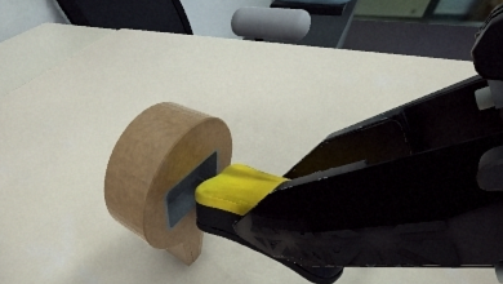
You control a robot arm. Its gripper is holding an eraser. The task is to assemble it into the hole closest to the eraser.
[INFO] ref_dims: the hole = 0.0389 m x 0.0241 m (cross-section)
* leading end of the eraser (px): (212, 193)
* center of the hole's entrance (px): (193, 189)
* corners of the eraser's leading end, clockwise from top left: (191, 186), (229, 162), (229, 198), (194, 225)
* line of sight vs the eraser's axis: 59°
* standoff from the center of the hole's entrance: 4 mm
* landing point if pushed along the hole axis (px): (205, 189)
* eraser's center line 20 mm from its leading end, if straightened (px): (246, 210)
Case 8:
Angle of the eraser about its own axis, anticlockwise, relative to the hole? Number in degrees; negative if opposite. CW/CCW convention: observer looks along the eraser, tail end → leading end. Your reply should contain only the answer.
-11
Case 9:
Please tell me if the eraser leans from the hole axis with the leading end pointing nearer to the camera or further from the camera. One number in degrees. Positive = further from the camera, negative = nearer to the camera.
+9
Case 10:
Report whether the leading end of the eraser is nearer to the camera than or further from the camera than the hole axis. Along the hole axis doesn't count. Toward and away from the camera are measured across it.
further
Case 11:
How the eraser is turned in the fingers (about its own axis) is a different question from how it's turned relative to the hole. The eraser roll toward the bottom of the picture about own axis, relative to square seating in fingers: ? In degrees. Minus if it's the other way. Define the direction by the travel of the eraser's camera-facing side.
-3
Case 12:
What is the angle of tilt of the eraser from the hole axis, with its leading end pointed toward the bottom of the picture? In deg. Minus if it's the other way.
+7
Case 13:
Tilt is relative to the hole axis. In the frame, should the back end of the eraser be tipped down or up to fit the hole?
down
